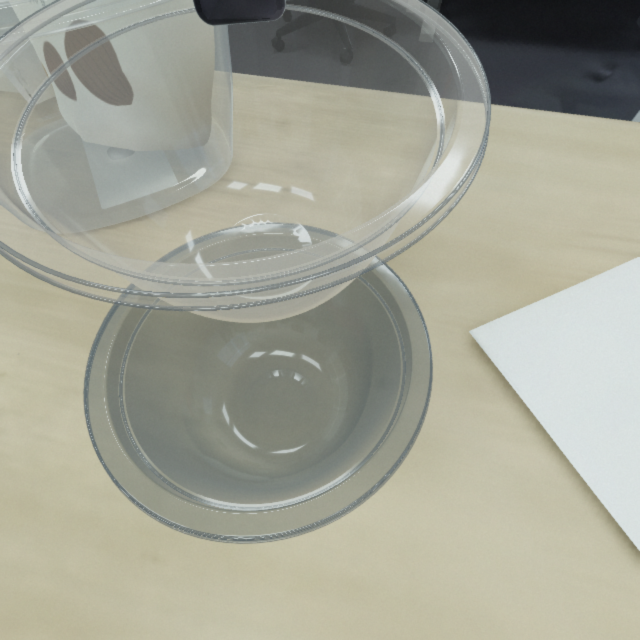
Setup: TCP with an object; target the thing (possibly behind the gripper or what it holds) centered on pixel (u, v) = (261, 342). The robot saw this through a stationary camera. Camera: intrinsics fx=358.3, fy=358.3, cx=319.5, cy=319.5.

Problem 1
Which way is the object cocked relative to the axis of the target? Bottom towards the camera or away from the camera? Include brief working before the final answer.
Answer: If it were straight, the object would be seen about 43° from end-on
It's seen about 38° from end-on
Its back end leans 43 - 38 = 5° towards the camera, so its bottom points away from the camera
Answer: away
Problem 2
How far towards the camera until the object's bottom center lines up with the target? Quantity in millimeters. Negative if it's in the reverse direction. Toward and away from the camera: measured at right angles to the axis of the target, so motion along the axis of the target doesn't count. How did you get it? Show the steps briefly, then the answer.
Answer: Bottom at (265, 250), target at (261, 342)
Gap along the axis ≈ 4.2 mm
Pushed straight in, it lands at (267, 259)
Its miss has a component of 78.8 px away from the camera
Scale that way ≈ 2.63 px/mm
Offset = 78.8 / 2.63 = 30.0 mm
Answer: 30.0
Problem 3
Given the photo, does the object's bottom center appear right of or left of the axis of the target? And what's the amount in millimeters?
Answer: 7.5 mm right
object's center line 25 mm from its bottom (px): (252, 190)
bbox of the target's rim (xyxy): [106, 233, 411, 510]
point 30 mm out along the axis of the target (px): (240, 275)
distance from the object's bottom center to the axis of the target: 30.9 mm
